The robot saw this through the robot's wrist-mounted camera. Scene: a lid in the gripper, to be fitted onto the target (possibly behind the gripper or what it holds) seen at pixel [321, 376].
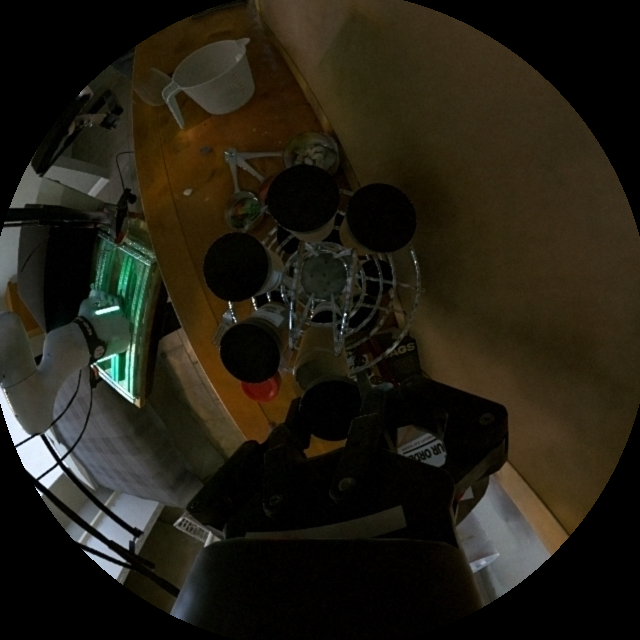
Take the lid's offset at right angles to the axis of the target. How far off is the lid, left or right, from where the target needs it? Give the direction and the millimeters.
9.2 mm right
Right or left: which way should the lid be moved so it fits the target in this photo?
left
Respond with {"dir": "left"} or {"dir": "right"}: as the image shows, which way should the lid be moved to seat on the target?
{"dir": "left"}
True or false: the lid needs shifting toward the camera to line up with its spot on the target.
True
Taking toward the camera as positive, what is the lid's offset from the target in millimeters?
-10.7 mm
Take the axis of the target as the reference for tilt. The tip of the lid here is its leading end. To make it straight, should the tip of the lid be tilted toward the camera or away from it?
The tip should be tilted 9.6° toward the camera.
